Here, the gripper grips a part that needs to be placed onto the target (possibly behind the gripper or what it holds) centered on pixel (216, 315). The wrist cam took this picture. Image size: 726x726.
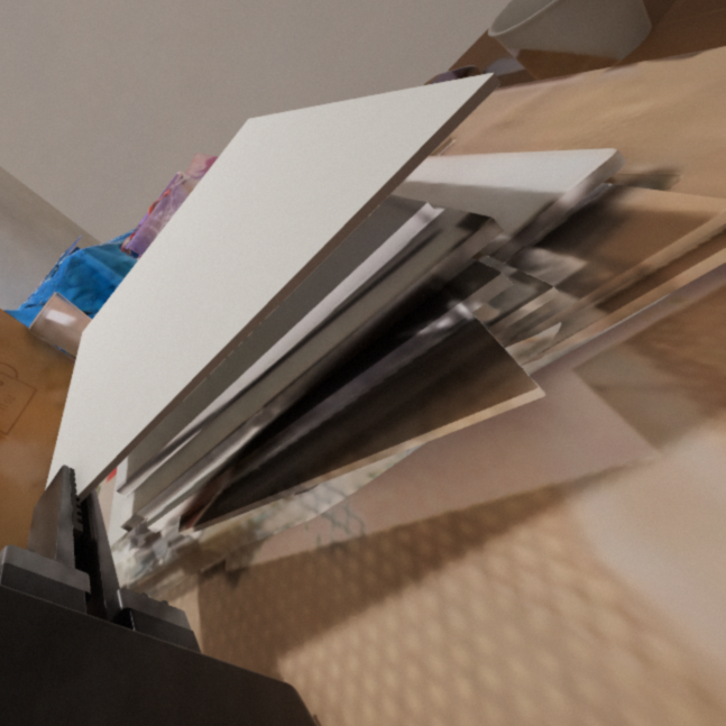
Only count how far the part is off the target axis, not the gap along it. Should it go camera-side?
No.
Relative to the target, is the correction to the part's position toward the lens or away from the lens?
Away from the lens
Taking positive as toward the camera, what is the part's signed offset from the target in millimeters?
+34.7 mm
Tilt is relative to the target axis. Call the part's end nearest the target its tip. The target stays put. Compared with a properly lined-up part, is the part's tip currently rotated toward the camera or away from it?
The tip is rotated 5.8° away from the camera.
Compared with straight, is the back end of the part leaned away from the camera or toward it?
Toward the camera
